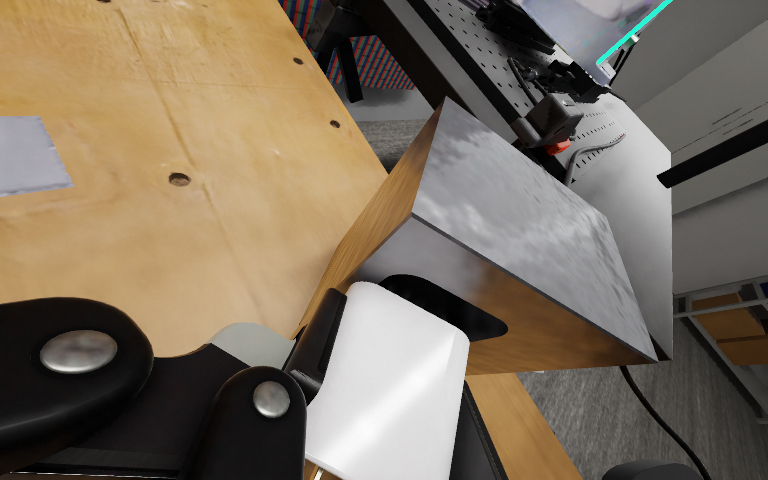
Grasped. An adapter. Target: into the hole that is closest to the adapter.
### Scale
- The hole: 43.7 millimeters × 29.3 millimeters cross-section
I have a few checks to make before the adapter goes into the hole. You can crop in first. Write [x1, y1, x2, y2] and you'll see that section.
[270, 140, 610, 480]
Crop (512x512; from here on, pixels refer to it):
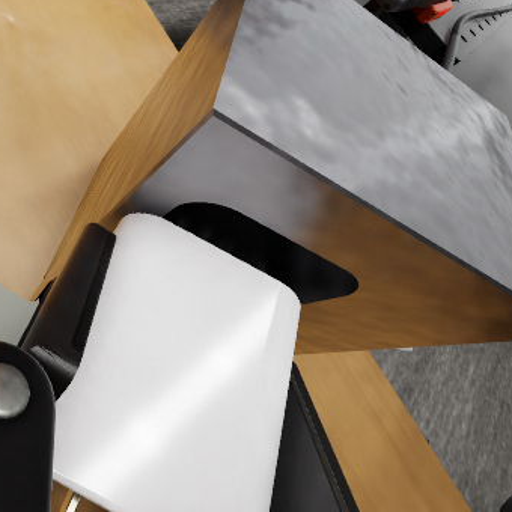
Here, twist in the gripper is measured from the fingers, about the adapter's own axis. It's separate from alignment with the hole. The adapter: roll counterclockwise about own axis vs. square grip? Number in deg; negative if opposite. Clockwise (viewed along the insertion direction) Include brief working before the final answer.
Across its leading end, its midline runs from (116, 229) to (282, 319)
Square in the fingers, that would run from (122, 221) to (270, 323)
So it's rolled about 12° counterclockwise
=> 12
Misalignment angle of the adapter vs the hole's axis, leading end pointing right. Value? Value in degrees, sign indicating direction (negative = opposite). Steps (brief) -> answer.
Leading end at (199, 274)
30 mm back along its center line: (144, 424)
If it were straight, that would be at (161, 434)
The difference has a component of 17.2 px left
At about 5.76 px/mm, that's 17.2 / 5.76 = 3.0 mm
Its tail end leans asin(3.0 / 30) = 6° that way, so its leading end points right
=> 6
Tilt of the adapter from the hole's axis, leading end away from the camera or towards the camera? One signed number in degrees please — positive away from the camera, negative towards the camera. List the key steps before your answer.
If it were straight, the adapter would be seen about 69° from end-on
It's seen about 63° from end-on
Its tail end leans 69 - 63 = 6° towards the camera, so its leading end points away from the camera
=> 6
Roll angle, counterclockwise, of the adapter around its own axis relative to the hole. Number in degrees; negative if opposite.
11
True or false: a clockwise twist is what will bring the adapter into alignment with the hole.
True
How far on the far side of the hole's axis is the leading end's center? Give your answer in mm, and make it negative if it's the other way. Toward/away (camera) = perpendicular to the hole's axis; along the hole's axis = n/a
4.2
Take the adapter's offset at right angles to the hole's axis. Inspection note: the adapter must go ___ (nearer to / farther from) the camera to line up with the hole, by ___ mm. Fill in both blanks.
Nearer to, 4.2 mm
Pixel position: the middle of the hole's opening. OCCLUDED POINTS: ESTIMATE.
(248, 260)
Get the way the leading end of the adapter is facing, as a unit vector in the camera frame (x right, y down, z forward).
[0.36, -0.65, 0.66]
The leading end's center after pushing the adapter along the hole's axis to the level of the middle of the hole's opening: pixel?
(203, 257)
